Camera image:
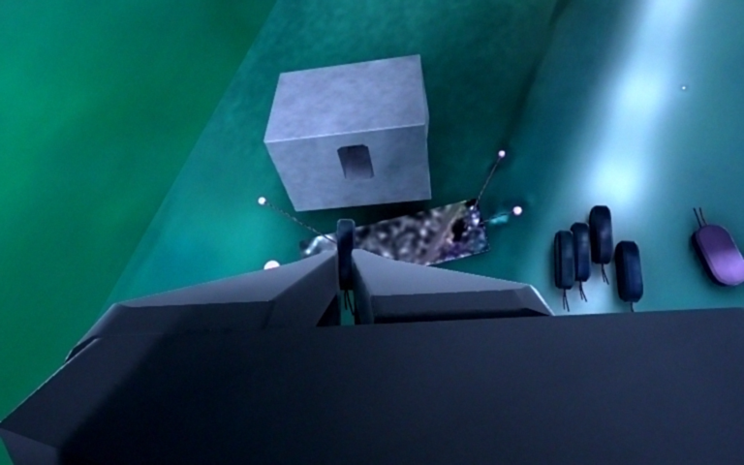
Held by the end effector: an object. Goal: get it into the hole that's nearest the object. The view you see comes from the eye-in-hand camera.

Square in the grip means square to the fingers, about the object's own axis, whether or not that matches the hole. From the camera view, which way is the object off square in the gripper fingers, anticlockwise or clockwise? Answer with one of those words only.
clockwise
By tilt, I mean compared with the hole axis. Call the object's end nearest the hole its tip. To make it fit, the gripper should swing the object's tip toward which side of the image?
Right
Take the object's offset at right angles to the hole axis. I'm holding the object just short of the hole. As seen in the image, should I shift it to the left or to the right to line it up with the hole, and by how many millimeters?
To the right, 2.2 mm
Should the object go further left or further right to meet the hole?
right
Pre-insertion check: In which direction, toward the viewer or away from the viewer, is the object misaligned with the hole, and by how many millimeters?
Toward the viewer, 1.0 mm
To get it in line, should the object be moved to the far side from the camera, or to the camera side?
To the far side from the camera, 1.0 mm.
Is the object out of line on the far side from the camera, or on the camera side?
On the camera side, 1.0 mm.
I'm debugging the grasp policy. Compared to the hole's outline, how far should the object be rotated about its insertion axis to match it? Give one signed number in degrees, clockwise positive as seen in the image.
-13.9°
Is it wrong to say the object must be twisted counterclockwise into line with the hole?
No
